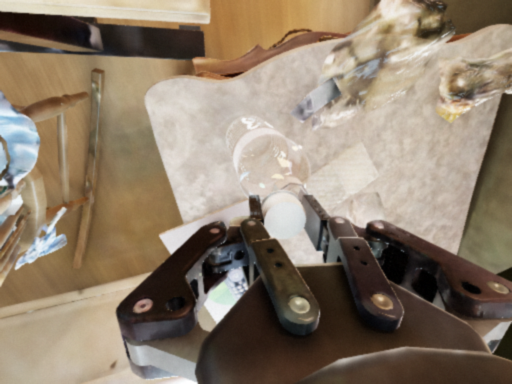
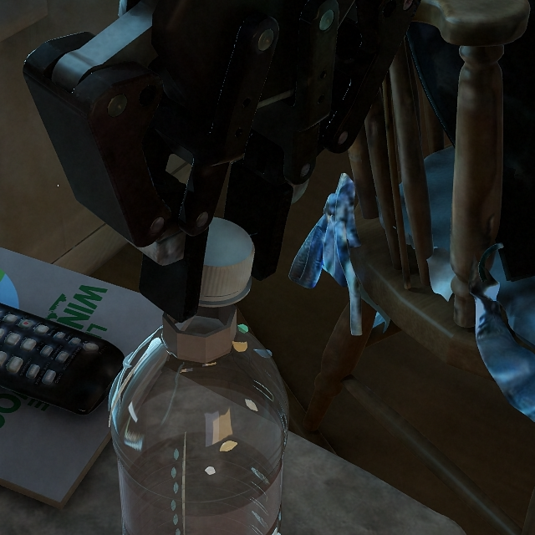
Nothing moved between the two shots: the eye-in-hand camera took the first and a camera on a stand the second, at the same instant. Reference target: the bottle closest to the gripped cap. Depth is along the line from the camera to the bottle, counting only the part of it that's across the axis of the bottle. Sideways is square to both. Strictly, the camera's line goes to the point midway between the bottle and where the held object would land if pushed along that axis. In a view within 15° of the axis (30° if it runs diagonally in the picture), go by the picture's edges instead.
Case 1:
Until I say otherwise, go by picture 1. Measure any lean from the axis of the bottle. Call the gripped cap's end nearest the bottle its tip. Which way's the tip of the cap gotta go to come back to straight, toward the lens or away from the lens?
Toward
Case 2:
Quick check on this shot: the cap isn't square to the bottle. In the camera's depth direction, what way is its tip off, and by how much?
Away from the camera, 7°
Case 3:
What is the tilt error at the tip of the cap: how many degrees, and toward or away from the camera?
7° away from the camera
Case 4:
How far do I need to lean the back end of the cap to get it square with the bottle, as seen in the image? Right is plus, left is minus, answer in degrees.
4°
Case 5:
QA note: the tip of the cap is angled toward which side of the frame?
Right
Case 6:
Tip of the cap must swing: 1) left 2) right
1
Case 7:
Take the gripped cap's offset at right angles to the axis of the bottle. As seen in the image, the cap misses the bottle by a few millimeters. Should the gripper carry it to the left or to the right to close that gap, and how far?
To the right, 11 mm
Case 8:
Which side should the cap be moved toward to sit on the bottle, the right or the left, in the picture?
right
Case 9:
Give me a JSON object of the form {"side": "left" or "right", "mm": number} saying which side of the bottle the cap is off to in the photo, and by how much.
{"side": "left", "mm": 11}
